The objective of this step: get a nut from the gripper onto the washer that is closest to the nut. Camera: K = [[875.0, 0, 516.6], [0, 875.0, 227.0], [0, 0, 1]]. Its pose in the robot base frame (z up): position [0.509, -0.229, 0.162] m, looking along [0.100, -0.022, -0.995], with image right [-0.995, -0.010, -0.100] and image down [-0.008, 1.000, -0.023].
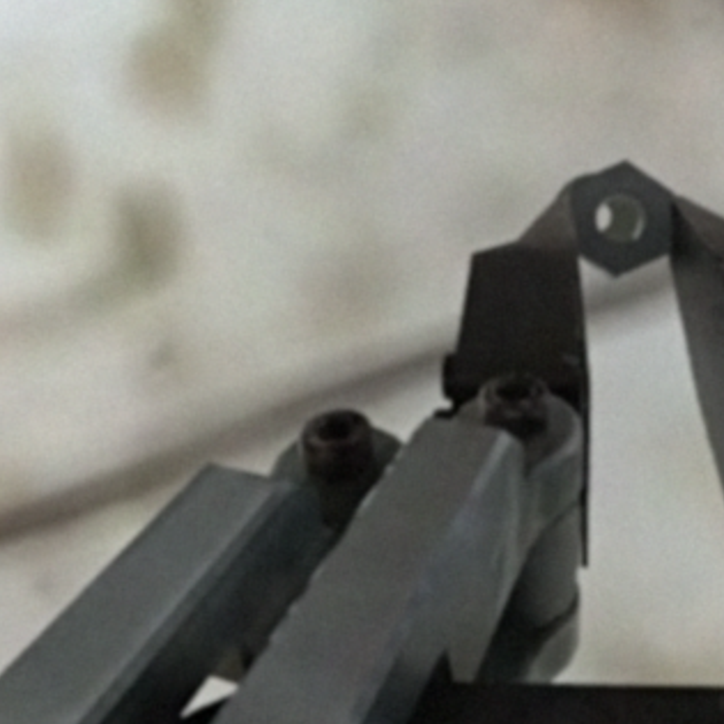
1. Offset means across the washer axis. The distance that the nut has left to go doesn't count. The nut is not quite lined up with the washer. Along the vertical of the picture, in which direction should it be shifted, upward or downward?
Upward
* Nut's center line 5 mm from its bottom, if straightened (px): (617, 223)

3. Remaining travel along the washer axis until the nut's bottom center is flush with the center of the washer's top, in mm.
Hard to tell when looking along the axis: probably 18 to 35 mm. A look from the side would help.

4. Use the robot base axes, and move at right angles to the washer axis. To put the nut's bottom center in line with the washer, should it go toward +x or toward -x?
+x

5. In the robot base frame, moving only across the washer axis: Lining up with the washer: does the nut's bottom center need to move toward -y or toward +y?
-y
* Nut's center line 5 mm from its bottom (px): (619, 220)
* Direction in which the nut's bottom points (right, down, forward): [0.03, 0.12, 0.99]
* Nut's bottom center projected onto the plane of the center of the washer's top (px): (614, 227)

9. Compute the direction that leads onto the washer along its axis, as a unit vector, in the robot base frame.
[0.00, 0.00, -1.00]
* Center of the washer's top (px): (595, 216)

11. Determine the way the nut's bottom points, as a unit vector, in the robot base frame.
[0.07, 0.09, -0.99]

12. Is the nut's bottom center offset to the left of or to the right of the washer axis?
Right

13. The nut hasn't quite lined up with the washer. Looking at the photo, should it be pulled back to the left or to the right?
It should be pulled back to the left.
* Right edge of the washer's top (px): (639, 216)
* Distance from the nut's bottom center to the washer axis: 4 mm
